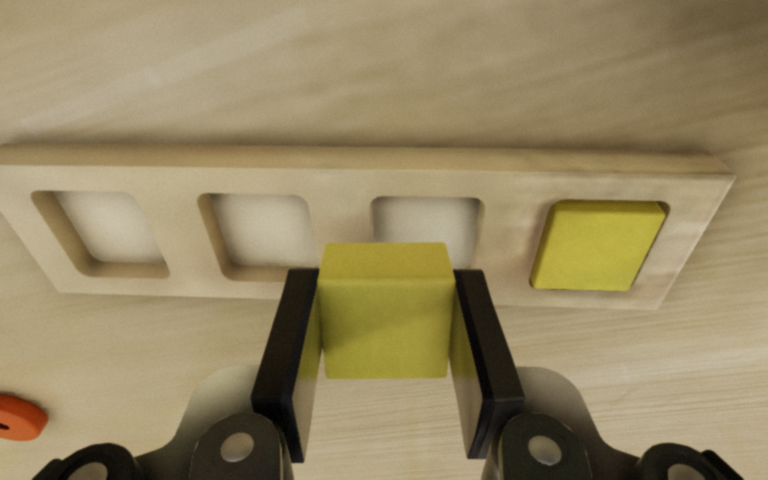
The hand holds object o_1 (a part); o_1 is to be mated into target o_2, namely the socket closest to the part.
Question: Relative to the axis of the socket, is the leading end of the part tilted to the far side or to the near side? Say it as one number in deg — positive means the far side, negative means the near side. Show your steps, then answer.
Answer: If it were straight, the part would be seen about 46° from end-on
It's seen about 36° from end-on
Its back end leans 46 - 36 = 10° to the near side, so its leading end points to the far side
=> 10
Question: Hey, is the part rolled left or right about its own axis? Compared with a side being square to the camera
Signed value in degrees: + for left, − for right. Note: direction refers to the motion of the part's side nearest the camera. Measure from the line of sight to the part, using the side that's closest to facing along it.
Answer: -1
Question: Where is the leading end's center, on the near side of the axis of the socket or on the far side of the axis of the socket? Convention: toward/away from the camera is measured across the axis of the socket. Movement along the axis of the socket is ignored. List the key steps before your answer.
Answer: Leading end at (385, 290), socket at (424, 245)
Gap along the axis ≈ 22.1 mm
Pushed straight in, it lands at (389, 237)
Its miss has a component of 6.9 px to the near side
Scale that way ≈ 2.47 px/mm
Offset = 6.9 / 2.47 = 2.8 mm
=> Near side
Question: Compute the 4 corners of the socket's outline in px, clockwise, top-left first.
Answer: (368, 196), (486, 197), (472, 287), (372, 285)
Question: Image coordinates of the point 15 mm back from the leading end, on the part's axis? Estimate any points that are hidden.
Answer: (386, 327)
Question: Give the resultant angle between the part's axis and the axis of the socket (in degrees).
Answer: 11°
